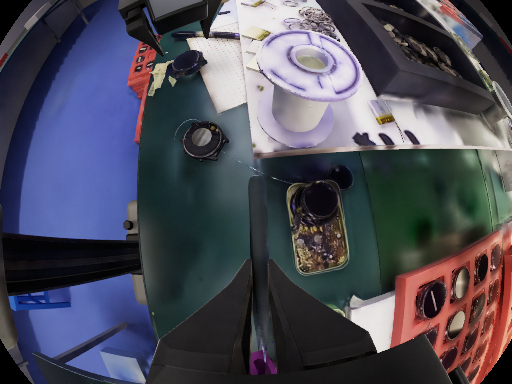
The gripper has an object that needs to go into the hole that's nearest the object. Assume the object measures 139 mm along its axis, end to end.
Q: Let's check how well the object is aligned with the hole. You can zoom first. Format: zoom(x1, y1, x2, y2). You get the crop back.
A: zoom(220, 284, 320, 384)
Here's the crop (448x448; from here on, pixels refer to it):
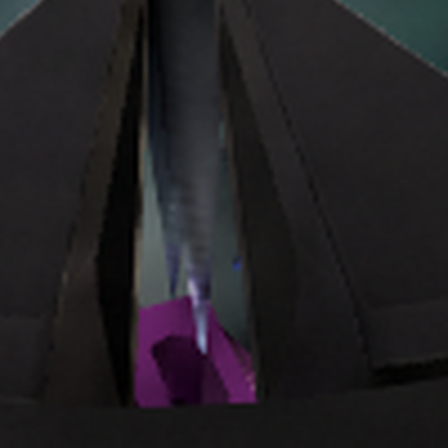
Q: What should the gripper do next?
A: Swing the object's back end 8° to the near side, pivoting on its leading end. Move the object 9.9 mm to the near side. Then slide it straight in.
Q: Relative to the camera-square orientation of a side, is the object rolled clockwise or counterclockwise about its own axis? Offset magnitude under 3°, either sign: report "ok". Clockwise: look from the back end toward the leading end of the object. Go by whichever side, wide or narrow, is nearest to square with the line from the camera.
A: Counterclockwise
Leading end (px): (187, 323)
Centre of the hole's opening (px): (189, 374)
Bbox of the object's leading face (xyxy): [170, 296, 206, 352]
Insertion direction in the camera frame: [0.02, 0.95, 0.30]
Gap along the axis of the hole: 2.1 mm
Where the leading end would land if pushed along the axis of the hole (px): (187, 328)
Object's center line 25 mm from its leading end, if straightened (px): (188, 258)
